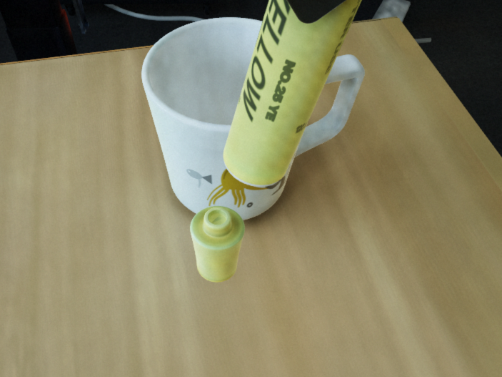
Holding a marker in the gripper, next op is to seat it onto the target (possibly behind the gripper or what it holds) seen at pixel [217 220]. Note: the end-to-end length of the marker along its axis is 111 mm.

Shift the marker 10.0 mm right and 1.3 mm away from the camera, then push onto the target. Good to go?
No. That move goes the wrong way. Tilt the marker's back end 10.7 degrees left, pivoting on its bottom. Move the marker 10.0 mm left and 1.3 mm away from the camera. Then guide it straight on.
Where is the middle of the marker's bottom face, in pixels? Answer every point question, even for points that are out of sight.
(253, 163)
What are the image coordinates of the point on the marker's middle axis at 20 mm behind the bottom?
(274, 106)
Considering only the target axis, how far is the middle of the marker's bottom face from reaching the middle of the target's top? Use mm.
28.4 mm
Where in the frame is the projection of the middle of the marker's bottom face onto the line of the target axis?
(218, 158)
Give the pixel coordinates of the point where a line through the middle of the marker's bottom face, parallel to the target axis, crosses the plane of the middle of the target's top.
(247, 225)
